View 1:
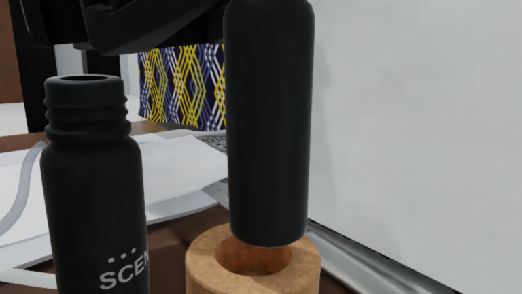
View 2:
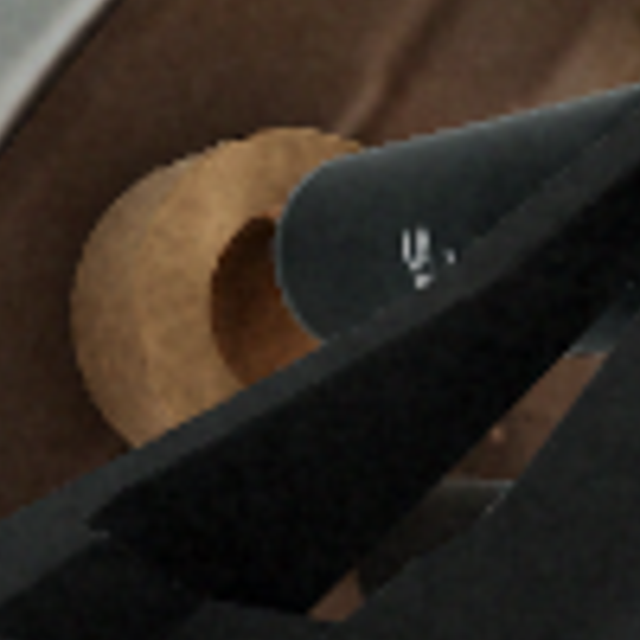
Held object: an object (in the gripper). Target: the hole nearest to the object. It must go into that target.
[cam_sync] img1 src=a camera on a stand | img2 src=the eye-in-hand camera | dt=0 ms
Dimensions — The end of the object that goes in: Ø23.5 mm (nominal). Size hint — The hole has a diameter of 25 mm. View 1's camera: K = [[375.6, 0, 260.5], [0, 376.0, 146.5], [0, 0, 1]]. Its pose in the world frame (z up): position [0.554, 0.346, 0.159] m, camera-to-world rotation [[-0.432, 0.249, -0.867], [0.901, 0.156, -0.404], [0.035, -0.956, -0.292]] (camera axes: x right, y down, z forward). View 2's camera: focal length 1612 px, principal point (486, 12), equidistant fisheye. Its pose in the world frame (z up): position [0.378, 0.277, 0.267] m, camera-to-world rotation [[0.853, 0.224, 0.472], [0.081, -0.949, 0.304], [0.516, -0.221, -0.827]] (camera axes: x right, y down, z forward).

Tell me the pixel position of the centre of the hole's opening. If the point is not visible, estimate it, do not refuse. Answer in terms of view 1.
(253, 252)
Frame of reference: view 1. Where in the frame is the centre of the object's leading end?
(268, 229)
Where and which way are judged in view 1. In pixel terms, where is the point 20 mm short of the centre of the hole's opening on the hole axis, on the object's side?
(255, 195)
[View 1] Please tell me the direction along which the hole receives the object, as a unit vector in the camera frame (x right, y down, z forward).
[-0.03, 0.96, 0.29]
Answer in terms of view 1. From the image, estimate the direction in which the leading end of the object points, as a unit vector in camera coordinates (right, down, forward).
[0.00, 0.95, 0.31]
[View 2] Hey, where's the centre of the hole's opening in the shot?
(305, 306)
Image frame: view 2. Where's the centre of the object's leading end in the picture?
(359, 256)
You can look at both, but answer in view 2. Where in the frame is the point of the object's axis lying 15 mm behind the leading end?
(426, 248)
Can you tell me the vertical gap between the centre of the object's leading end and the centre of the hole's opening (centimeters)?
1.0
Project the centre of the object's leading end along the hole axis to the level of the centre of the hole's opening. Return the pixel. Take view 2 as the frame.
(320, 264)
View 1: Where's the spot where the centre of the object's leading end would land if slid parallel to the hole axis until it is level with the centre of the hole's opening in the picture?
(266, 259)
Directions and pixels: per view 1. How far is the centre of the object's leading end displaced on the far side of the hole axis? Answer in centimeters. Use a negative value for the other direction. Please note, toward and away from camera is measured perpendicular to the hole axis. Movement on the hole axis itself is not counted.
-0.4
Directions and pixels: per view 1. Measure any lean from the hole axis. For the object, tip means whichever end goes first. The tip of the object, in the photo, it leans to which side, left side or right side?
right
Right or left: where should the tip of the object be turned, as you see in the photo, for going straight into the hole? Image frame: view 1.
left
